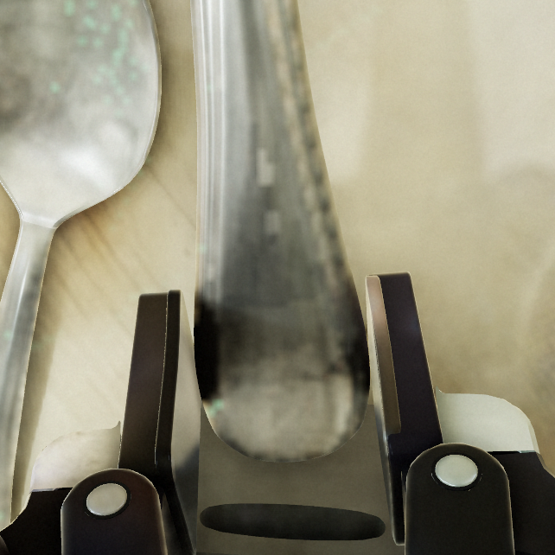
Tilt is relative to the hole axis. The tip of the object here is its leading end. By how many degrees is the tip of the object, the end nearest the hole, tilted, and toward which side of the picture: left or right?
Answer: 7.7° to the right
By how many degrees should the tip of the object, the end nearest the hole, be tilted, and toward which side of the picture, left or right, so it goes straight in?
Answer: 7.7° to the left
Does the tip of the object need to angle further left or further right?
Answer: Further left
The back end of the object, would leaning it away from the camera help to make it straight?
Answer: Yes
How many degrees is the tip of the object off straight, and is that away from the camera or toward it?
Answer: 5.4°, away from the camera
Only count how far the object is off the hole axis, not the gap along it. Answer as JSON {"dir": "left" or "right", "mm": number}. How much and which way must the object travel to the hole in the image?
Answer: {"dir": "right", "mm": 1}
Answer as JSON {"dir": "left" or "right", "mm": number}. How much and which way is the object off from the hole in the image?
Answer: {"dir": "left", "mm": 1}
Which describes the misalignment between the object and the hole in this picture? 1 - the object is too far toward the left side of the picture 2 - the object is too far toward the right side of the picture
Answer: 1
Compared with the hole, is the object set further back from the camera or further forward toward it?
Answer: Further back
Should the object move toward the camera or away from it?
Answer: toward
